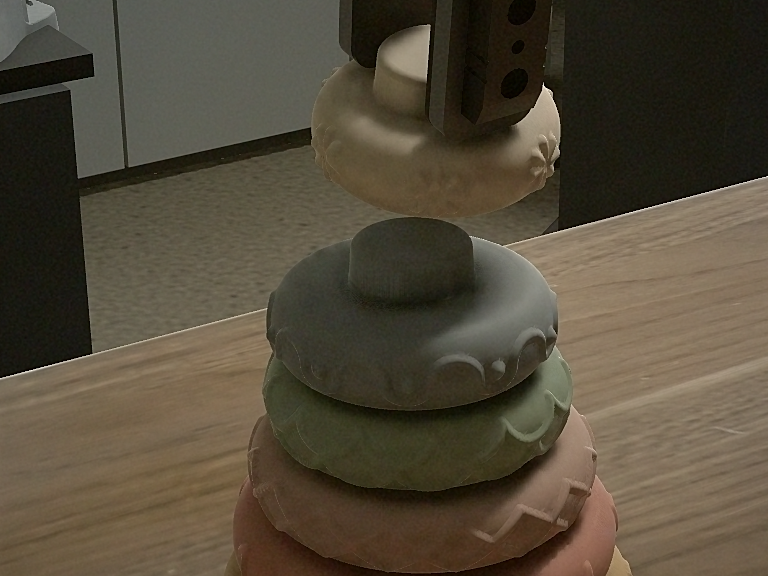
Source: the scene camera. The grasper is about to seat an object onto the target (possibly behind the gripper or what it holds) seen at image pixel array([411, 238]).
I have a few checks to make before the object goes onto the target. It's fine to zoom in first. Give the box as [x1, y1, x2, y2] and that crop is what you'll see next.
[270, 50, 570, 350]
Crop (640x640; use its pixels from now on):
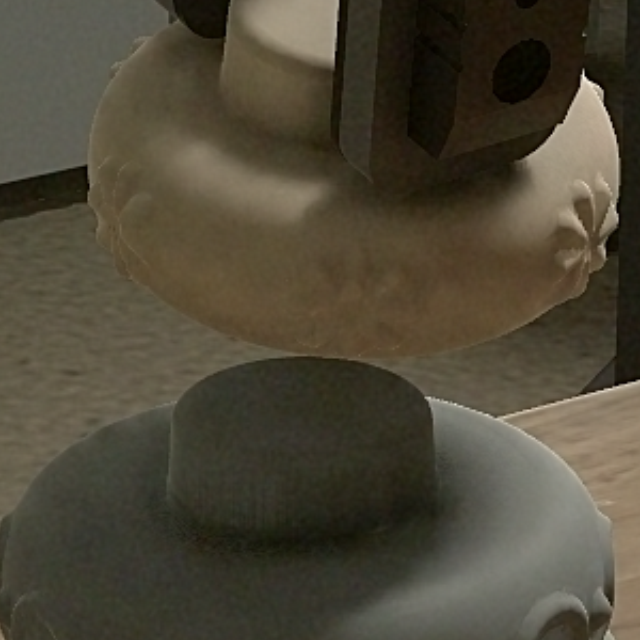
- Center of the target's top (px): (302,401)
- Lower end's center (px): (349,240)
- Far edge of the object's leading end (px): (350,120)
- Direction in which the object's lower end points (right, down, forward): [-0.03, 0.81, 0.59]
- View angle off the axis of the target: 66°
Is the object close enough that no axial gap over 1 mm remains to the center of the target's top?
No
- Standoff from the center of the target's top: 12.1 mm
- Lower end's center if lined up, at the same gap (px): (302,287)
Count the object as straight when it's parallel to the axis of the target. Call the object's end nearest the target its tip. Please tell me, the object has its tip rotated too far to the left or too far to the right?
Too far to the left.
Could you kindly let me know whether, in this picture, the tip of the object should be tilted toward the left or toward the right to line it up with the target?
The tip should be tilted toward the right.
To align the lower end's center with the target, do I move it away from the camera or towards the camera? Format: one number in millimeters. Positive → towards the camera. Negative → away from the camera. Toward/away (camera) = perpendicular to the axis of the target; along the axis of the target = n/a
12.3
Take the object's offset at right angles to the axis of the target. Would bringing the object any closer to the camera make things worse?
No
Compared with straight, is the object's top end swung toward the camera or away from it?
The top end is swung toward the camera.
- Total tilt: 11°
